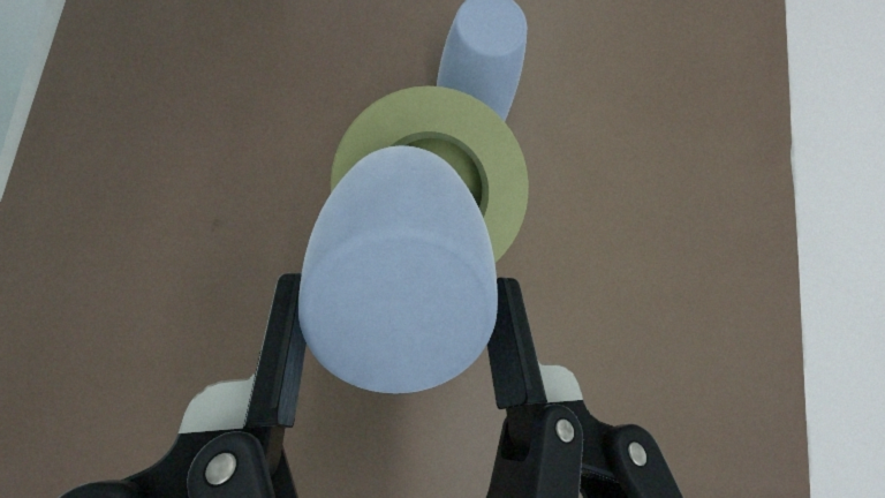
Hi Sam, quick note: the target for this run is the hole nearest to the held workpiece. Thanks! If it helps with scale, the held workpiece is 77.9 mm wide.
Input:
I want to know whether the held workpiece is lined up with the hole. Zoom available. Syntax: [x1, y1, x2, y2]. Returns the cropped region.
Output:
[240, 0, 570, 330]
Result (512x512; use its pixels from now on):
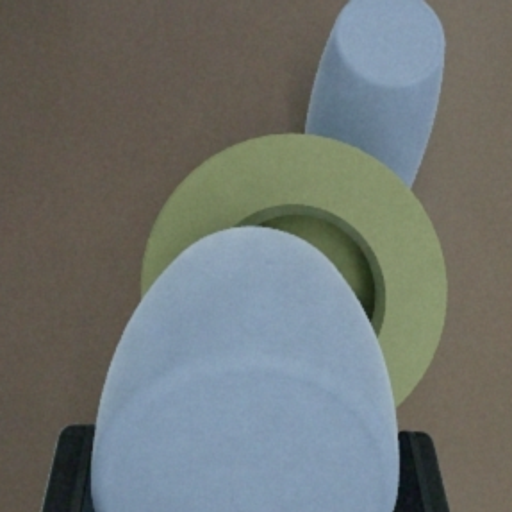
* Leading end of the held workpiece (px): (255, 334)
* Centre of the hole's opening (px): (293, 302)
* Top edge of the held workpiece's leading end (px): (252, 226)
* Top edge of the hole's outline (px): (292, 204)
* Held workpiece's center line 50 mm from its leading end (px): (254, 382)
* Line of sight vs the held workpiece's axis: 16°
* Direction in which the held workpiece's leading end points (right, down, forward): [-0.11, -0.38, 0.92]
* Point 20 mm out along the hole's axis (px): (291, 306)
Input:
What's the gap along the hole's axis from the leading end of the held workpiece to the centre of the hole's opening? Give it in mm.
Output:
Unclear when looking along the axis: probably 13 to 34 mm. A look from the side would settle it.
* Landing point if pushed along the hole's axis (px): (262, 327)
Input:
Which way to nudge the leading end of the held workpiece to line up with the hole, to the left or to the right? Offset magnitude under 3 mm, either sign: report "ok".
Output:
Right
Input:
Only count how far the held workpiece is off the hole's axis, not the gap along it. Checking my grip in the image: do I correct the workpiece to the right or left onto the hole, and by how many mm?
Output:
Right, 13.5 mm
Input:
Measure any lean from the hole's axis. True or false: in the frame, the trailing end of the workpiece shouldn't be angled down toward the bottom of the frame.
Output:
True
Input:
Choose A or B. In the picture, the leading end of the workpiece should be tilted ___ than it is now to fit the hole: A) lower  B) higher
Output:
A
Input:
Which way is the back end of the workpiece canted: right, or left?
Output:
It's canted right.
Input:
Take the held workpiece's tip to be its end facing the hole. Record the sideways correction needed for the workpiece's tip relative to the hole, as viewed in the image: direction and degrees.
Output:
Right, 6°
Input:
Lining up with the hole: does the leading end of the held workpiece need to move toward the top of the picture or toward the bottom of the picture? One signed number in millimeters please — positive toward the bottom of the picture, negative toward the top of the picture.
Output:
-10.3
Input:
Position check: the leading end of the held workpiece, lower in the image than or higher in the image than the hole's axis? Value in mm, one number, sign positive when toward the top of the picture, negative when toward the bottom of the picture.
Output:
-10.3
